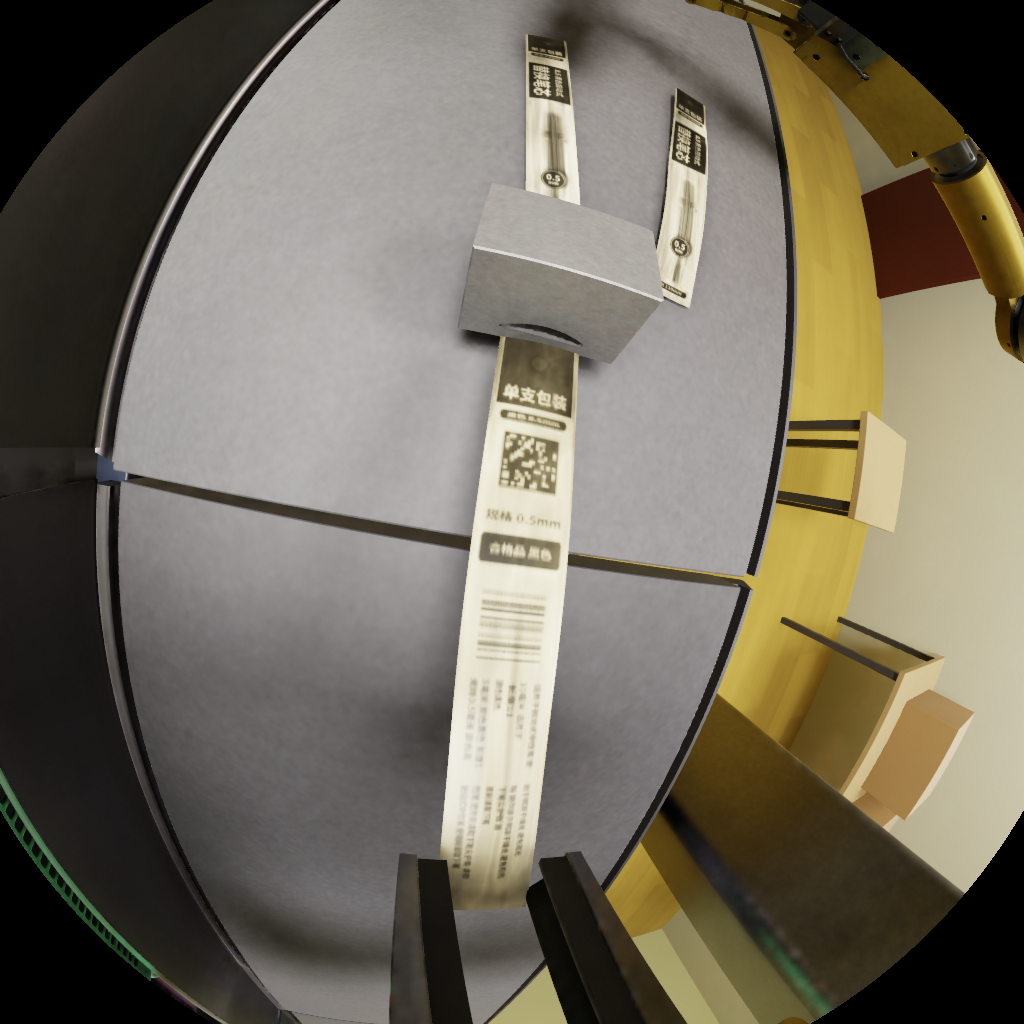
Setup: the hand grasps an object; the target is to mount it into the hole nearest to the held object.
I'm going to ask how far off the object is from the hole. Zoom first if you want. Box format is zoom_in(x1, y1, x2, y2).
zoom_in(340, 240, 740, 640)
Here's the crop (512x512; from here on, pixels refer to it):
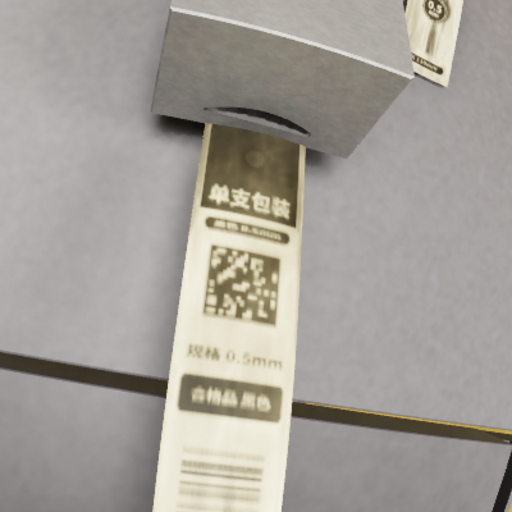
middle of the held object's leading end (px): [257, 133]
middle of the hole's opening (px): [259, 117]
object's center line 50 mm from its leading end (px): [239, 318]
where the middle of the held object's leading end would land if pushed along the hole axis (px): [260, 102]
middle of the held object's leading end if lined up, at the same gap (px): [256, 147]
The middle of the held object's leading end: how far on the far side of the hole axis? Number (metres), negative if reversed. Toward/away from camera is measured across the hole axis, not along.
-0.006
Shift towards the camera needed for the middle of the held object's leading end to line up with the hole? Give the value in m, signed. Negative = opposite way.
-0.006
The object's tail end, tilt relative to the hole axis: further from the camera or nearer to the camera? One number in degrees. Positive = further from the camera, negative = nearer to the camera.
-1
